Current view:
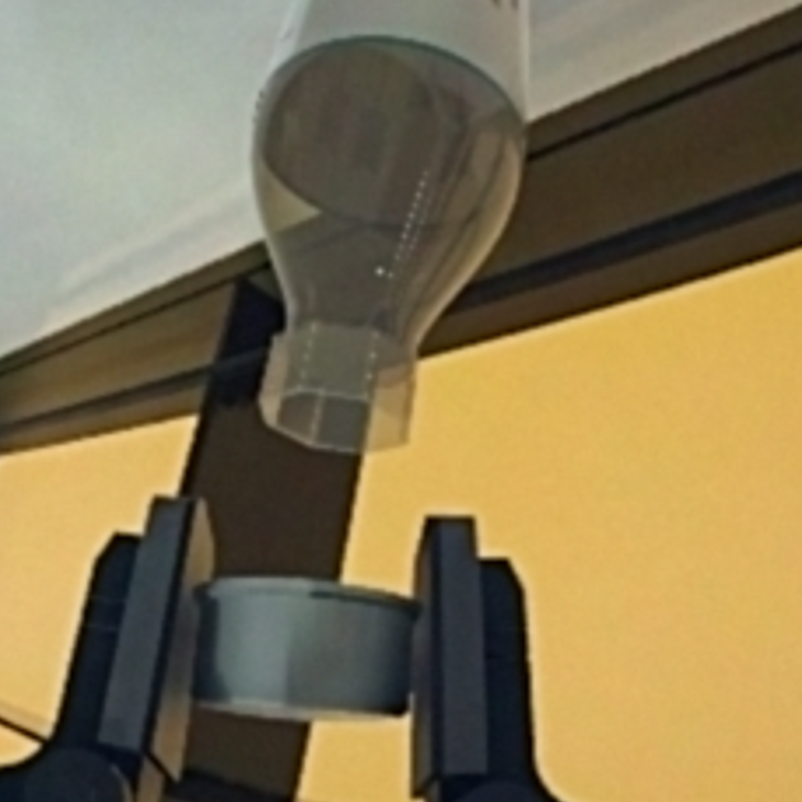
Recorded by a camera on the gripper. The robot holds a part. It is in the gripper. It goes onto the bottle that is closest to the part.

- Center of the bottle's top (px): [335, 423]
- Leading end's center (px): [307, 604]
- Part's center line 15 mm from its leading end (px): [299, 706]
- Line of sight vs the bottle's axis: 67.5 degrees
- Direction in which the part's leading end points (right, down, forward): [0.07, -0.80, 0.59]
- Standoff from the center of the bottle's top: 32.1 mm
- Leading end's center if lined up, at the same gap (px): [297, 611]
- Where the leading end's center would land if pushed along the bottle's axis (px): [346, 405]

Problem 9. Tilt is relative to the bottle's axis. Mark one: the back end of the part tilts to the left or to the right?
right

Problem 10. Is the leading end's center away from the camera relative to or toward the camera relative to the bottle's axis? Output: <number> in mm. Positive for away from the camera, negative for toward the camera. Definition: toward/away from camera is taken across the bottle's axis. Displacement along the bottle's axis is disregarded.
-8.3
